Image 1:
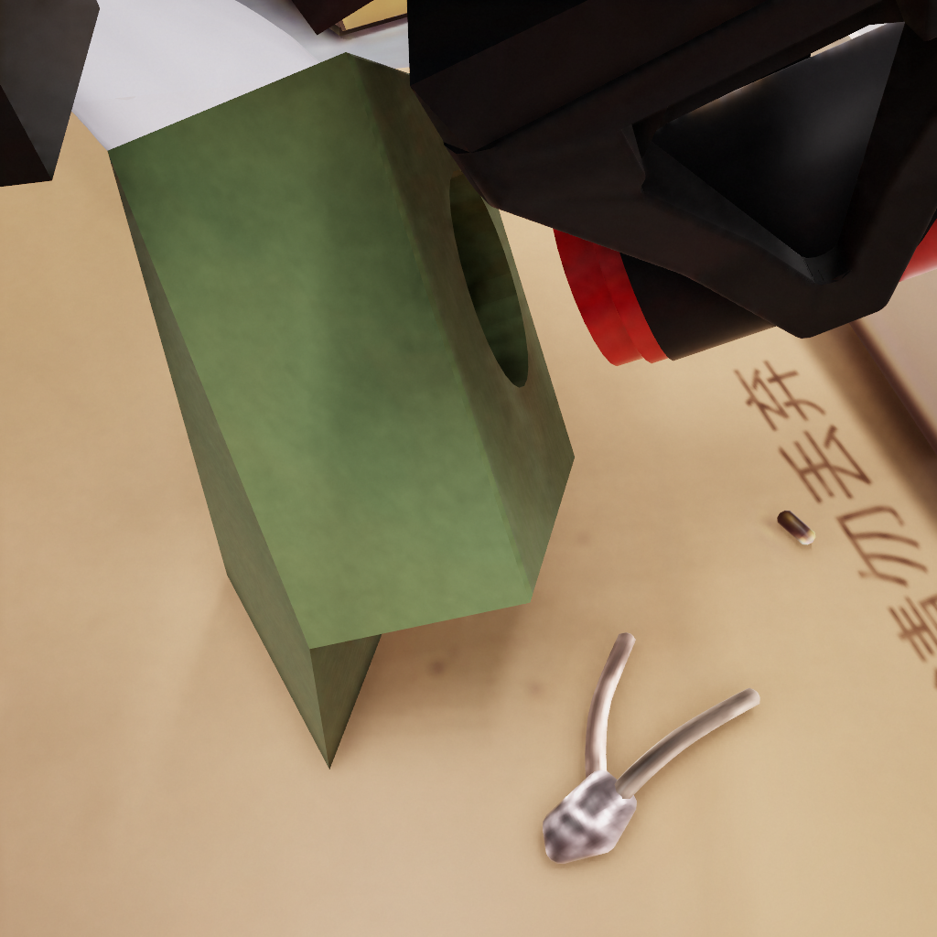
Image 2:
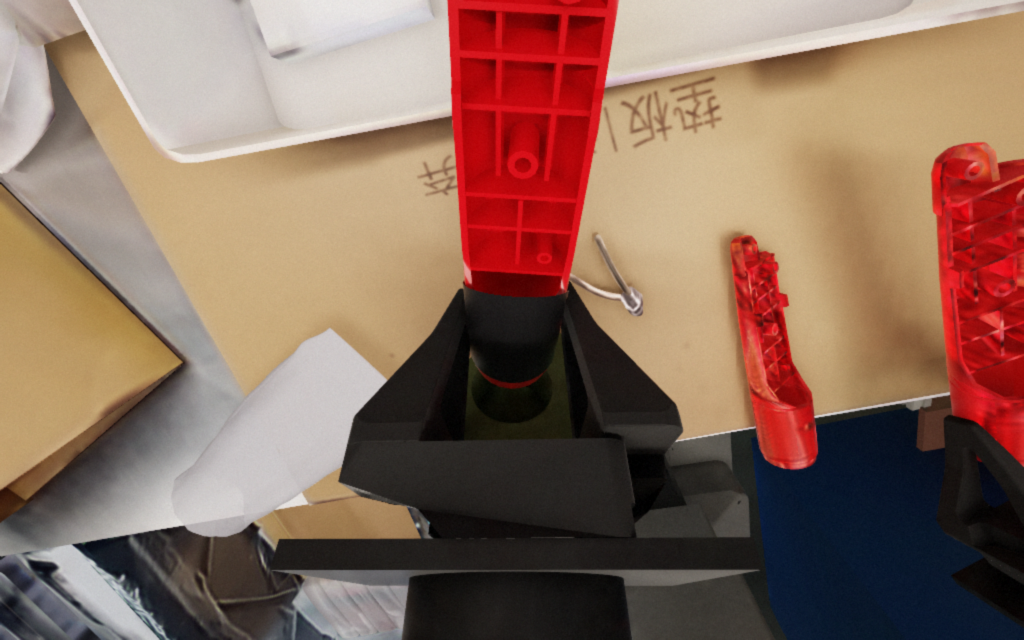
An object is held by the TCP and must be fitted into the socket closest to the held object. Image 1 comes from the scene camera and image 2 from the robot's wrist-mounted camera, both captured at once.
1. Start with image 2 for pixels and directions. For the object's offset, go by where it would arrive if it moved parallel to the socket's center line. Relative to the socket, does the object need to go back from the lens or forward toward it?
Forward toward the lens, 6.4 mm.

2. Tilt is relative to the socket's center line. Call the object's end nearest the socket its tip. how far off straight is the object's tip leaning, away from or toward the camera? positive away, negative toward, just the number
+7°
